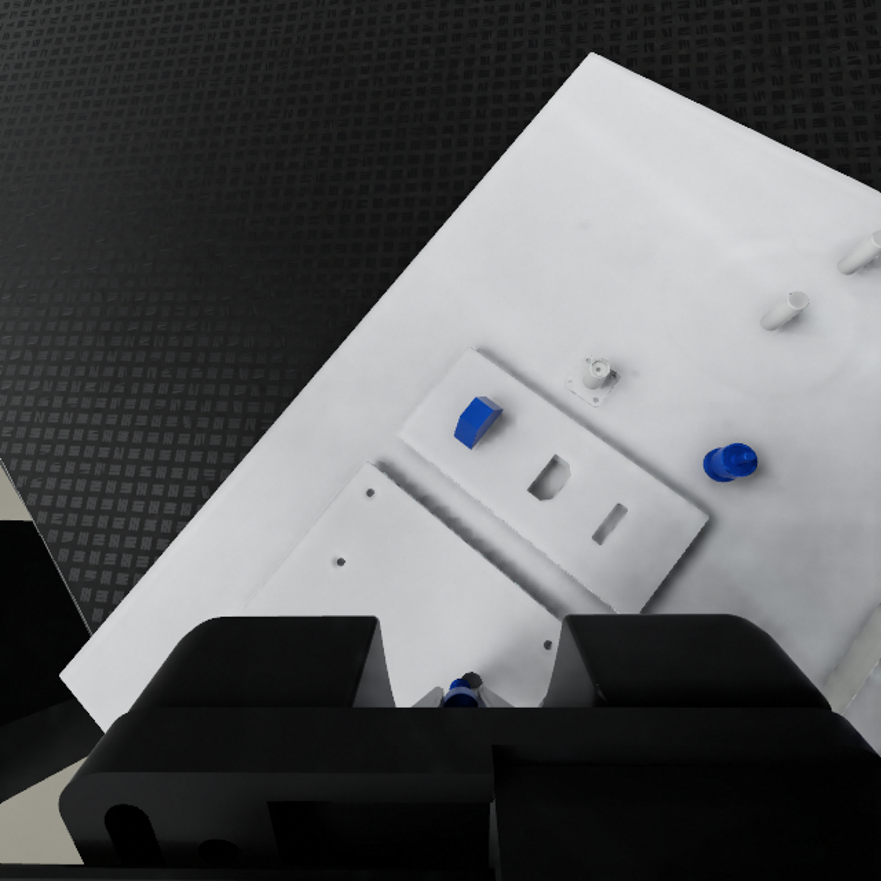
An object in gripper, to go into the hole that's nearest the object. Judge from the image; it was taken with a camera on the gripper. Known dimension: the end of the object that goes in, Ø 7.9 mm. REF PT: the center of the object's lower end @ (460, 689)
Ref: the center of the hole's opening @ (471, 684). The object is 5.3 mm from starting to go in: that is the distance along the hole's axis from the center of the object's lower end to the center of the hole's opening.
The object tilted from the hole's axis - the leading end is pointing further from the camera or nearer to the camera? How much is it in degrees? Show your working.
Leading end at (460, 689)
10 mm back along its center line: (460, 698)
If it were straight, that would be at (457, 699)
The difference has a component of 2.3 px nearer to the camera
At about 3.17 px/mm, that's 2.3 / 3.17 = 0.7 mm
Its back end leans asin(0.7 / 10) = 4° that way, so its leading end points further from the camera
Final answer: Further, 4°

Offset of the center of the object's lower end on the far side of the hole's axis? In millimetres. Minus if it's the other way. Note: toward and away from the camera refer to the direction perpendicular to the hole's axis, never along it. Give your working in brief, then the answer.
Leading end at (460, 689), hole at (471, 684)
Gap along the axis ≈ 5.3 mm
Pushed straight in, it lands at (461, 685)
Its miss has a component of 3.6 px further from the camera
Scale that way ≈ 2.88 px/mm
Offset = 3.6 / 2.88 = 1.2 mm
Final answer: 1.2

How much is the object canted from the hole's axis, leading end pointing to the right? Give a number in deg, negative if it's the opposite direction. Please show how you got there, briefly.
Leading end at (460, 689)
10 mm back along its center line: (460, 698)
If it were straight, that would be at (457, 699)
The difference has a component of 2.5 px to the right
At about 3.0 px/mm, that's 2.5 / 3.0 = 0.8 mm
Its back end leans asin(0.8 / 10) = 5° that way, so its leading end points to the left
Final answer: -5

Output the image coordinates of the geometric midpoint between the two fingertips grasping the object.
(458, 699)

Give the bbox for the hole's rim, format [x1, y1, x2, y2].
[460, 672, 482, 697]

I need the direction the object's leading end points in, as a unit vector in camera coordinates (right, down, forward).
[0.03, 0.25, 0.97]

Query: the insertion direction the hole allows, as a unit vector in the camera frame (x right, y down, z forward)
[0.13, 0.20, 0.97]
